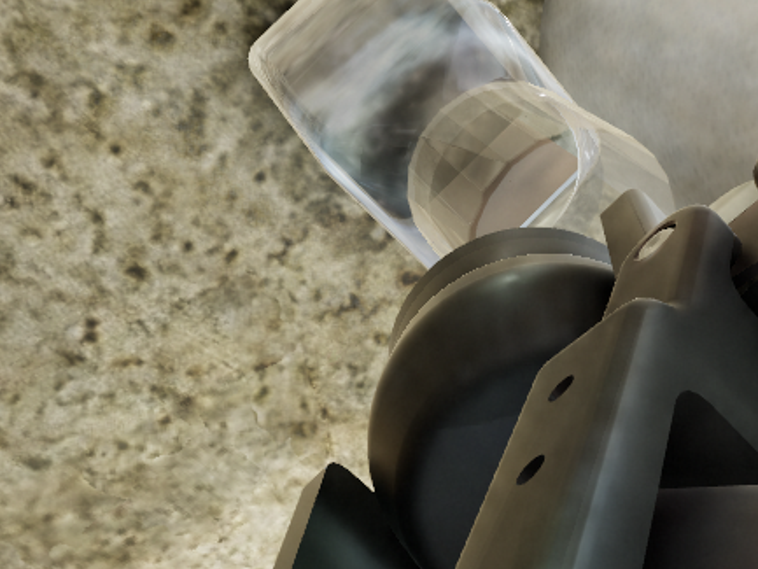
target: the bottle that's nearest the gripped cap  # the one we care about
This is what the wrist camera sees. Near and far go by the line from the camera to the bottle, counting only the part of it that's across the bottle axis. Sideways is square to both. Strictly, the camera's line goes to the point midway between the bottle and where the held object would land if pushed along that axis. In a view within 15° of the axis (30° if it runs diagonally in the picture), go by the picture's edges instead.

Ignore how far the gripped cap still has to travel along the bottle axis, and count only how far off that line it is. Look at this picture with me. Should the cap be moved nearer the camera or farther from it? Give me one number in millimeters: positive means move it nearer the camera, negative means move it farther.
-5.3 mm

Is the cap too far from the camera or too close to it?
Too close to the camera, by 5.3 mm.

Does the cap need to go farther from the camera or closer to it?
Farther from the camera, by 5.3 mm.

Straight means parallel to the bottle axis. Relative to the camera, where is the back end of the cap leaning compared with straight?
Toward the camera

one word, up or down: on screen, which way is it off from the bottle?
down

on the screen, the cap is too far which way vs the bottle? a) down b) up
a

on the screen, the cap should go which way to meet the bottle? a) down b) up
b
